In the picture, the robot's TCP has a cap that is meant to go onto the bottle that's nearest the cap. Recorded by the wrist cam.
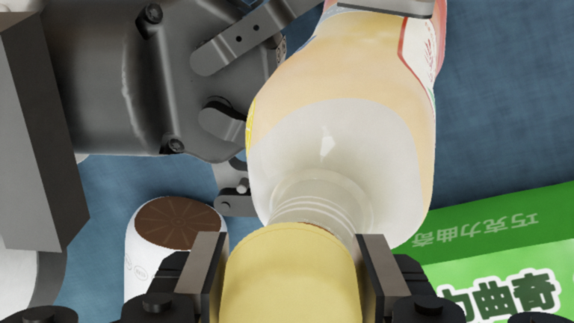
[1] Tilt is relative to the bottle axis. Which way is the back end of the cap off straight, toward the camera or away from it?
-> Toward the camera, by 8.0°.
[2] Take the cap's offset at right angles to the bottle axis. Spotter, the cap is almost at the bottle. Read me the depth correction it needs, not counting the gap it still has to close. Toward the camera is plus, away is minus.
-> -7.2 mm
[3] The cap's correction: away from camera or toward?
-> Away from the camera.
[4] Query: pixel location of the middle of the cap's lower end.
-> (290, 278)
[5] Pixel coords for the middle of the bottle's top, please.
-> (305, 258)
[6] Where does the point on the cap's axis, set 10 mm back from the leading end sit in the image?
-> (290, 305)
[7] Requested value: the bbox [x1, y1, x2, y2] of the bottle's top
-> [257, 217, 354, 297]
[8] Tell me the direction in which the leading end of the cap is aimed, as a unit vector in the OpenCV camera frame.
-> [0.00, -0.42, 0.91]
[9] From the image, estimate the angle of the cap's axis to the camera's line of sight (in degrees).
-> 35.1°
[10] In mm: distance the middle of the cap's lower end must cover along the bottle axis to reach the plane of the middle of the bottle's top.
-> 17.4 mm
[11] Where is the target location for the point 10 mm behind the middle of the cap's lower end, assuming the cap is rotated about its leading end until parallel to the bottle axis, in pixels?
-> (280, 307)
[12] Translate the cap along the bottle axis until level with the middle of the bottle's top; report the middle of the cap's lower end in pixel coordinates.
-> (305, 235)
